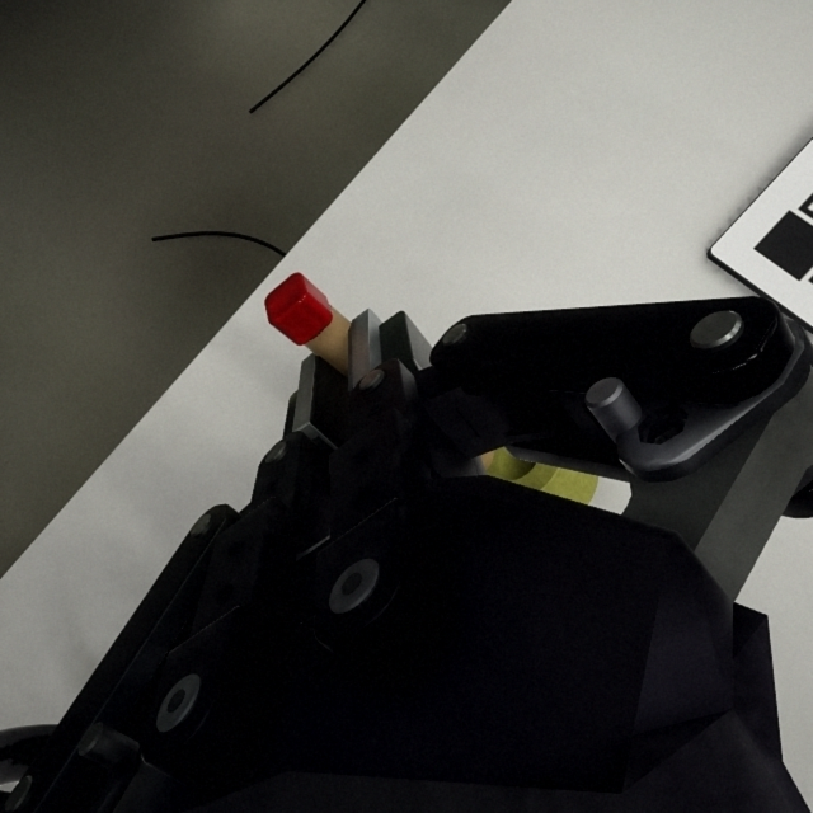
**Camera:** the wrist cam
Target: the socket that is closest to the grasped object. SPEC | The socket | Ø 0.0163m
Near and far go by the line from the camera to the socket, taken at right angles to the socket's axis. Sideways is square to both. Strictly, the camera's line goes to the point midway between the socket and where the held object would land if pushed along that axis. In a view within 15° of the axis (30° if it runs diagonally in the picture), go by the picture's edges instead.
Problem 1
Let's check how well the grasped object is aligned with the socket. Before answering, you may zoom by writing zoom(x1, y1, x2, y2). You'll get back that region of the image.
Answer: zoom(410, 380, 570, 540)
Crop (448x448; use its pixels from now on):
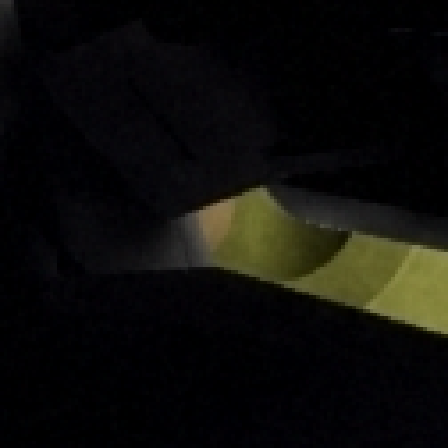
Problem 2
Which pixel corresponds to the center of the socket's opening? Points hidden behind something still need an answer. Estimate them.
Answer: (302, 217)
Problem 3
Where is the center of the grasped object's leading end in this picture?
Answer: (180, 216)
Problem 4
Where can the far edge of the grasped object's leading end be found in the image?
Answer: (146, 186)
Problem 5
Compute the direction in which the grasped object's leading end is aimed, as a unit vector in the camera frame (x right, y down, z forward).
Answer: [0.56, 0.47, 0.68]
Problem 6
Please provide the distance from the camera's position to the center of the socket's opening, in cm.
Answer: 21.7 cm
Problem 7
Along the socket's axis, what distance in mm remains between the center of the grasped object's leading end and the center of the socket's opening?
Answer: 13.7 mm
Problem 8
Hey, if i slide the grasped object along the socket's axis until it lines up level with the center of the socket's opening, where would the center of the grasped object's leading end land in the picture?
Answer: (254, 278)
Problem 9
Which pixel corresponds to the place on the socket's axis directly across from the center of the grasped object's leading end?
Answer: (229, 153)
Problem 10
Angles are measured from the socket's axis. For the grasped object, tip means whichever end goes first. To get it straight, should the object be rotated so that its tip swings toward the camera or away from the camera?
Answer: Toward the camera
